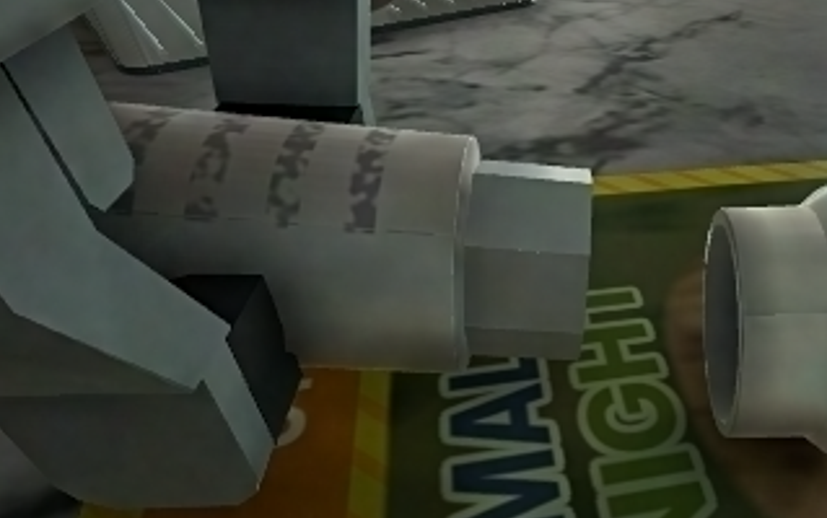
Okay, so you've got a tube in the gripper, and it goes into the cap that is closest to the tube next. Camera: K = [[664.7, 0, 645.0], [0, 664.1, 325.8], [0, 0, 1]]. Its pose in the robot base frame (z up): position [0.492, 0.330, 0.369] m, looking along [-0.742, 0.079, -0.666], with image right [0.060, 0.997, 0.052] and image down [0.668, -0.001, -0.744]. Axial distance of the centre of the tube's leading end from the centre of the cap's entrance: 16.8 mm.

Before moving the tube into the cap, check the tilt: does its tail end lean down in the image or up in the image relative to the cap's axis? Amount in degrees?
Up, 5 deg

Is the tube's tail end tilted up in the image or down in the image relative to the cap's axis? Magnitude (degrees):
Up, 5 deg

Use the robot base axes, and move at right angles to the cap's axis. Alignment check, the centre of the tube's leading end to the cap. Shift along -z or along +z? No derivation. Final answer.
-z

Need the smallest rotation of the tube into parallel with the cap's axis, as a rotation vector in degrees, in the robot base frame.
[7, 0, -1]

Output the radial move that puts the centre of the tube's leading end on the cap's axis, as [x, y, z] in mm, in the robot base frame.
[5.0, 0.2, -5.9]

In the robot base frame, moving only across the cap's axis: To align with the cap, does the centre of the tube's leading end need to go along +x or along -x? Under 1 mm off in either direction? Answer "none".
+x

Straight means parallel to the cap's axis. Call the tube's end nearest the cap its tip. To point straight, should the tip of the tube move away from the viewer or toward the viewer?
toward

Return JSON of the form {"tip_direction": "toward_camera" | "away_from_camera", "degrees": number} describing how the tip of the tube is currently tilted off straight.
{"tip_direction": "away_from_camera", "degrees": 5}

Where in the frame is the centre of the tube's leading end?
[585, 264]

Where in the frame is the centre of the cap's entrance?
[718, 323]

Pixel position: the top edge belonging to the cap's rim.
[717, 222]

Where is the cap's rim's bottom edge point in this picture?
[720, 421]

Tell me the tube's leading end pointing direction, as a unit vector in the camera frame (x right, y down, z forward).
[0.99, 0.06, 0.15]

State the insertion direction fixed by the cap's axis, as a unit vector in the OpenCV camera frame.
[1.00, -0.02, 0.06]

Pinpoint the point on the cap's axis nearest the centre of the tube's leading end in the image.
[586, 326]
